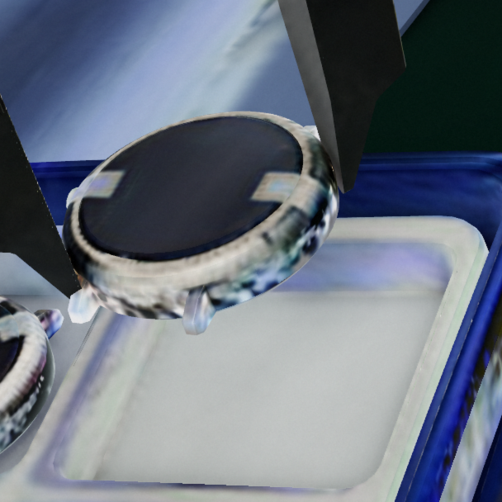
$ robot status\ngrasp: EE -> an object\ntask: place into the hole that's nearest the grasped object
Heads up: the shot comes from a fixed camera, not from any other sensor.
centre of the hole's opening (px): [254, 357]
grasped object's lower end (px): [211, 242]
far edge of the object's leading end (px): [186, 177]
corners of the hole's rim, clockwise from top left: [158, 249], [462, 241], [371, 488], [35, 479]
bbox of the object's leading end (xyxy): [90, 165, 335, 327]
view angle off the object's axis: 55.0°
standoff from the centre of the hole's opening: 0.0237 m
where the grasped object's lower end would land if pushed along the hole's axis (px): [253, 348]
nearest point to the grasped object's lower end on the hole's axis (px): [212, 251]
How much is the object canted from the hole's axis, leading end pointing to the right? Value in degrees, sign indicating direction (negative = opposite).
-0.6
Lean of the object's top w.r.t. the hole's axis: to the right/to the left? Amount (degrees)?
right, 0.6°
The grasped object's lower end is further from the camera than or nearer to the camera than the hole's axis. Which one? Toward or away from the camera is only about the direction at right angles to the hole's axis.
further
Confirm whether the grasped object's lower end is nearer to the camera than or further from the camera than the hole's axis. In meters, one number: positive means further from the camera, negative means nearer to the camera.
0.0025
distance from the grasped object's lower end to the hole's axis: 0.0025 m
